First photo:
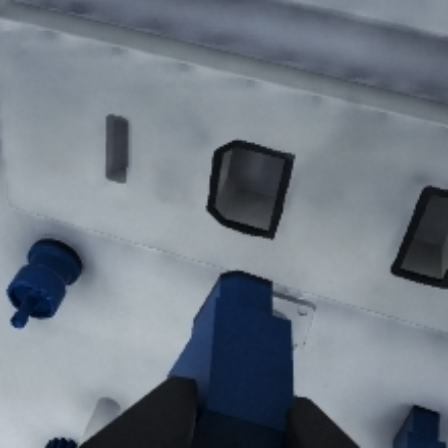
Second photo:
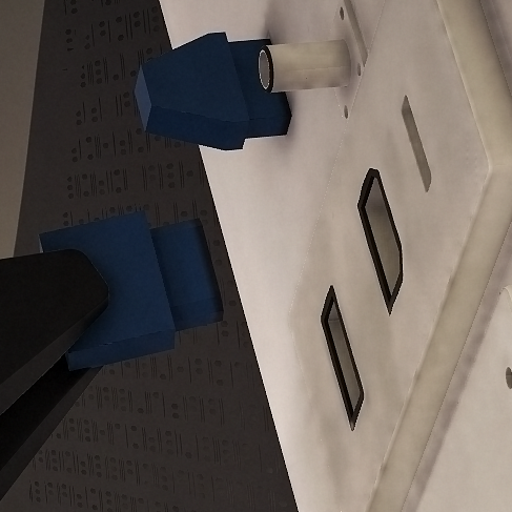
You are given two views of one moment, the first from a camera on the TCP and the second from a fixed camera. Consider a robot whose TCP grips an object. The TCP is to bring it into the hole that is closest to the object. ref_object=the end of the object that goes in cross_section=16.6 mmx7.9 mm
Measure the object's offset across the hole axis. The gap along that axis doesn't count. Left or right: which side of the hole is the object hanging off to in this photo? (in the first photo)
right

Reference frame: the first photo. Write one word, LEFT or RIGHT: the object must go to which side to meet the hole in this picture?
LEFT

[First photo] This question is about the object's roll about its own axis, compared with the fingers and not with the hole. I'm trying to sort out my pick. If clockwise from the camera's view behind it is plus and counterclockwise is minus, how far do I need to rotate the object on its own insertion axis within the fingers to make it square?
-15°

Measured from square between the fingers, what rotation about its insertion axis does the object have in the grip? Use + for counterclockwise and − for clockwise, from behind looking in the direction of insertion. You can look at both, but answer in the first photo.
-15°

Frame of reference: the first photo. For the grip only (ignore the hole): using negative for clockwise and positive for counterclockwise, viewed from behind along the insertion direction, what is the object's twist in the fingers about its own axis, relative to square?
-15°

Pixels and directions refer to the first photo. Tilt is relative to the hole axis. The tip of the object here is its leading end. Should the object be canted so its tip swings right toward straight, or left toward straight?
Right

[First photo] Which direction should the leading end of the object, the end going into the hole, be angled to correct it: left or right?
right

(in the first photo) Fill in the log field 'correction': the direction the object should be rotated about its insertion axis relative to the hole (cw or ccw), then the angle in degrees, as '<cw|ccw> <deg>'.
ccw 15

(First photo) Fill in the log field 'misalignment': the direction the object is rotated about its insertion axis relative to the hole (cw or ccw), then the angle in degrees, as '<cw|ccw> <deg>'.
cw 15

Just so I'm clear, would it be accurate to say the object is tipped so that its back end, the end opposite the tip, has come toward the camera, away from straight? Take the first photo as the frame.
Yes

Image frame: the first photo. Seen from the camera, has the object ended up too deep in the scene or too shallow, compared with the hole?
Too shallow

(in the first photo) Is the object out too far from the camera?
No

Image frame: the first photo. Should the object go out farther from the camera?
Yes
